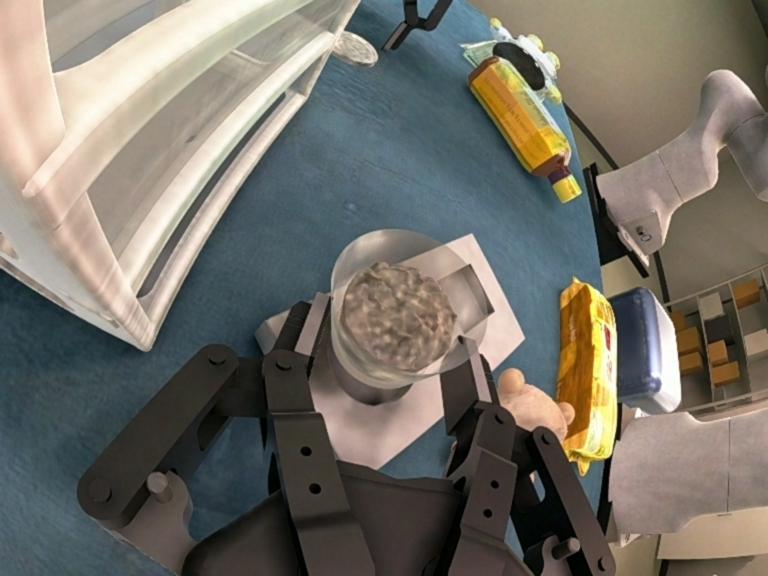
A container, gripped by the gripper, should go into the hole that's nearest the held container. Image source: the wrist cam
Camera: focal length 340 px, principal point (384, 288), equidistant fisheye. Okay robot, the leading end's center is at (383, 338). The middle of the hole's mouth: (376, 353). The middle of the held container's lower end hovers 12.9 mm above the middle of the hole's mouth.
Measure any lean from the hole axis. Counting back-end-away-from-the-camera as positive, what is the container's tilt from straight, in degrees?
-8 degrees

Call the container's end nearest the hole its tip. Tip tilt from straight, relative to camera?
8° away from the camera.

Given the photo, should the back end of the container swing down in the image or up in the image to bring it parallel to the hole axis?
Down

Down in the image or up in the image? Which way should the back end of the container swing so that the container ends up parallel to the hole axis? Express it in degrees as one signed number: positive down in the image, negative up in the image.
+15

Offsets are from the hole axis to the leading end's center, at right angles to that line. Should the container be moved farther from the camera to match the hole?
Yes

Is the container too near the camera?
Yes

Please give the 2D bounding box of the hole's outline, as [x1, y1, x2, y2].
[327, 303, 418, 405]

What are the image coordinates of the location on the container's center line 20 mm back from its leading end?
(397, 319)

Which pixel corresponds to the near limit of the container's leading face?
(335, 357)

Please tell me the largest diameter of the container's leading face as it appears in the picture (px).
104

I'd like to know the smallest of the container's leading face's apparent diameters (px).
91

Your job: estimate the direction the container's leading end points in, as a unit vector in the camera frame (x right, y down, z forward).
[-0.28, 0.52, 0.80]

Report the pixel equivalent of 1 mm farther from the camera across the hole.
1.8

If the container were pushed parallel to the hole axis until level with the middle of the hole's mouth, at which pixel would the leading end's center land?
(369, 344)

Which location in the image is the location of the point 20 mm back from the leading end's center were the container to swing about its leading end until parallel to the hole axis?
(408, 329)
